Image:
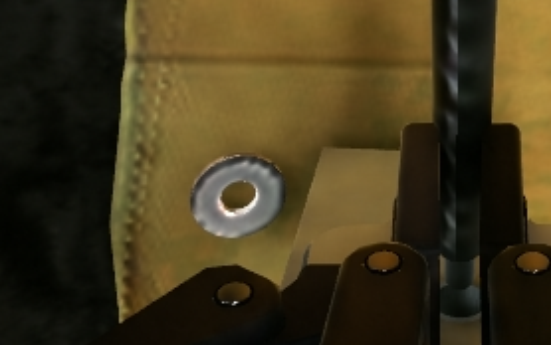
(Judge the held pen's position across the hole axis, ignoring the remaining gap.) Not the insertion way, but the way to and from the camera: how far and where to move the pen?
4.2 mm closer to the camera
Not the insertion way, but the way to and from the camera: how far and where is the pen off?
4.2 mm too far from the camera
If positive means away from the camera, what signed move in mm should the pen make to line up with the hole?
-4.2 mm
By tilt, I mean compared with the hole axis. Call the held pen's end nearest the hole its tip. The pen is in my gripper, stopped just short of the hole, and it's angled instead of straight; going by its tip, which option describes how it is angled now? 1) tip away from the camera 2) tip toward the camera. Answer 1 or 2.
1
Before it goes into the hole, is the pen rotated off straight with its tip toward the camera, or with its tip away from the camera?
It's rotated with its tip away from the camera.
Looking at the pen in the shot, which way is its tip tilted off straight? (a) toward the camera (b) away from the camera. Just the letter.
b
